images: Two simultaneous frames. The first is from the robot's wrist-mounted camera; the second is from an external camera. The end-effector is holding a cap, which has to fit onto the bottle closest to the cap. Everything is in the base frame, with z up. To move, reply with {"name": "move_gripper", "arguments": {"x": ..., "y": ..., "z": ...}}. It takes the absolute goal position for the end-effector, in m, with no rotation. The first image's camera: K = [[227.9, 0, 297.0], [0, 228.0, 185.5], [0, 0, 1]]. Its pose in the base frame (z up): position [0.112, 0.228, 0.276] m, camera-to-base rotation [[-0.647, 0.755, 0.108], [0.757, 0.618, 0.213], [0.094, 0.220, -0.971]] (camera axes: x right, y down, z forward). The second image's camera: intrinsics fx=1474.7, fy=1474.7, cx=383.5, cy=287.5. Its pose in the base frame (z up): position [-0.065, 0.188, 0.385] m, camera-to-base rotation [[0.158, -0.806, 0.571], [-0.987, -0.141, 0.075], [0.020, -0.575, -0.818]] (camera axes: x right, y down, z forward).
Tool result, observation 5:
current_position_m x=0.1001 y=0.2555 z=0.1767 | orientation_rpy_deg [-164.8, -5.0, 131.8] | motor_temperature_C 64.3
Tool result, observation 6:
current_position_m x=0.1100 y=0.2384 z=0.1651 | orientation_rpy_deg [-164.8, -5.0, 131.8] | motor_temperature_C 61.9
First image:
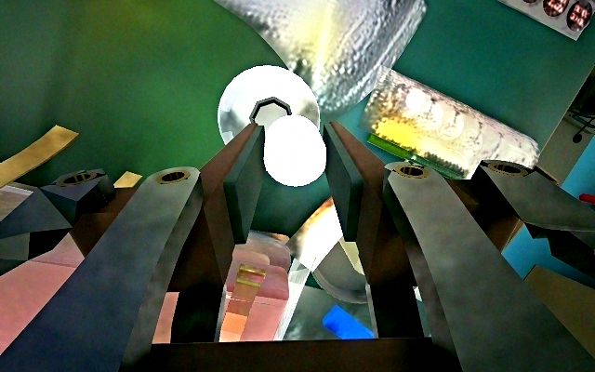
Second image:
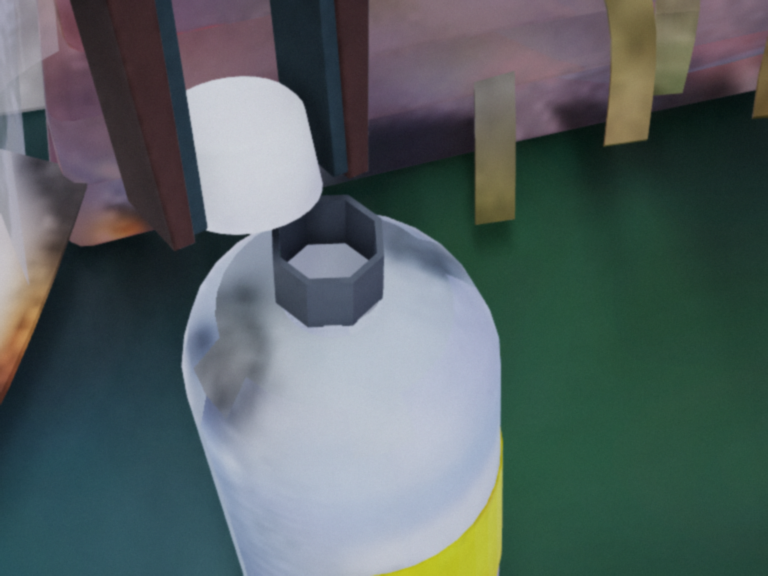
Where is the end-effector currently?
x=0.1100 y=0.2384 z=0.1651
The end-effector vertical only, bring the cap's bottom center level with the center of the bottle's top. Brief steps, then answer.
Now at x=0.1100 y=0.2384 z=0.1651
Move by x=0.0000 y=0.0000 z=-0.0083
x: 0.1100 + 0.0000 = 0.1100
y: 0.2384 + 0.0000 = 0.2384
z: 0.1651 - 0.0083 = 0.1568
Answer: {"name": "move_gripper", "arguments": {"x": 0.1100, "y": 0.2384, "z": 0.1568}}
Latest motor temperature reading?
61.9 C
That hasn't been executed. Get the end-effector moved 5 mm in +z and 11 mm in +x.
{"name": "move_gripper", "arguments": {"x": 0.1210, "y": 0.2384, "z": 0.1701}}
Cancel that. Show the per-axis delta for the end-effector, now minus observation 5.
x=0.0099 y=-0.0171 z=-0.0116
